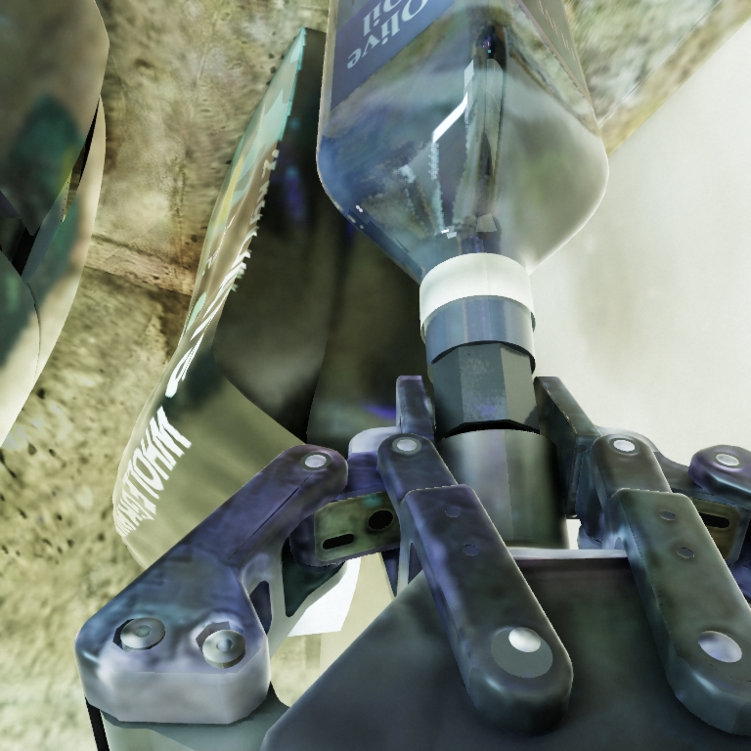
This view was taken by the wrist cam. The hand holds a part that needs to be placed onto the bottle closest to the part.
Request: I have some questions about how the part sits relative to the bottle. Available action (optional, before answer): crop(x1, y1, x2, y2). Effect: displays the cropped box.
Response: crop(350, 350, 570, 570)
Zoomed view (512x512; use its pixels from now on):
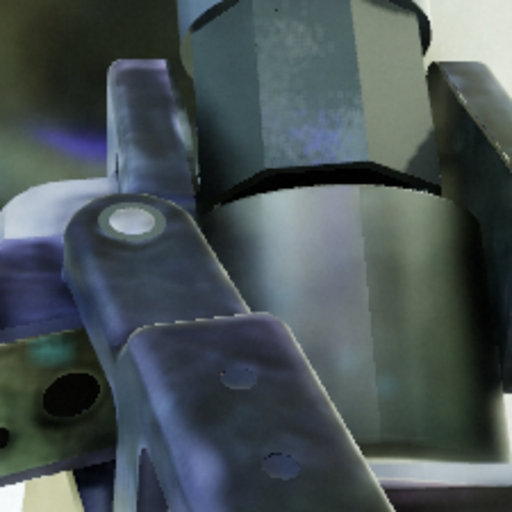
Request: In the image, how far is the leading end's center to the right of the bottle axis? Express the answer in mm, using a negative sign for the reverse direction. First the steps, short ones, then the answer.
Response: Leading end at (325, 241), bottle at (321, 216)
Gap along the axis ≈ 2.9 mm
Pushed straight on, it lands at (323, 217)
Its miss has a component of 1.9 px to the right
Scale that way ≈ 9.43 px/mm
Offset = 1.9 / 9.43 = 0.2 mm
Final answer: 0.2
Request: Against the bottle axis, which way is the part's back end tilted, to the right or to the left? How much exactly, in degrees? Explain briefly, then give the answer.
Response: Leading end at (325, 241)
10 mm back along its center line: (333, 333)
If it were straight, that would be at (334, 331)
The difference has a component of 1.6 px to the left
At about 9.83 px/mm, that's 1.6 / 9.83 = 0.2 mm
Its back end leans asin(0.2 / 10) = 1° that way, so its leading end points to the right
Final answer: 1° left
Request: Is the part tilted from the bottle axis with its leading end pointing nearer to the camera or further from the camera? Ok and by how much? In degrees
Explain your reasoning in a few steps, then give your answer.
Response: If it were straight, the part would be seen about 67° from end-on
It's seen about 70° from end-on
Its back end leans 70 - 67 = 3° further from the camera, so its leading end points nearer to the camera
Final answer: 3° nearer
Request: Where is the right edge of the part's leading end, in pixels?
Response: (482, 232)
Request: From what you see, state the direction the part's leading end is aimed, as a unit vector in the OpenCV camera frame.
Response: [0.01, -0.89, 0.46]
